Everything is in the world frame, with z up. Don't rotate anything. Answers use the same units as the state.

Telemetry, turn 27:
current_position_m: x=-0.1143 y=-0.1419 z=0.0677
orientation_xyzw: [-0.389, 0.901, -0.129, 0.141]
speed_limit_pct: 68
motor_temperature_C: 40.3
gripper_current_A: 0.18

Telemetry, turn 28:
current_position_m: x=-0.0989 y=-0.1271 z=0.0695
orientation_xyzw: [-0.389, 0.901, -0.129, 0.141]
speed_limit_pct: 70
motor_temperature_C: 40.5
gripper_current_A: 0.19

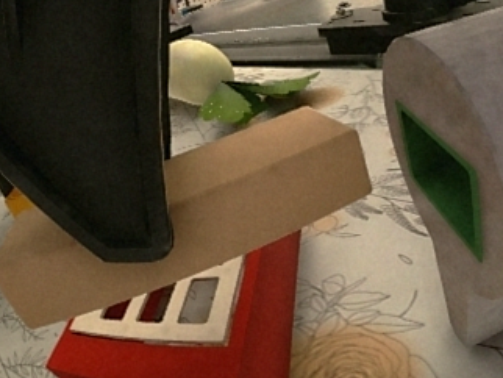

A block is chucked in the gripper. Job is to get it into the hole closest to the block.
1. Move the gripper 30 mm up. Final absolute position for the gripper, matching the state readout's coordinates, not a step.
x=-0.0989 y=-0.1271 z=0.0995
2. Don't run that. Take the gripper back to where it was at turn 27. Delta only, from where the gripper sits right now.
x=-0.0154 y=-0.0148 z=-0.0018
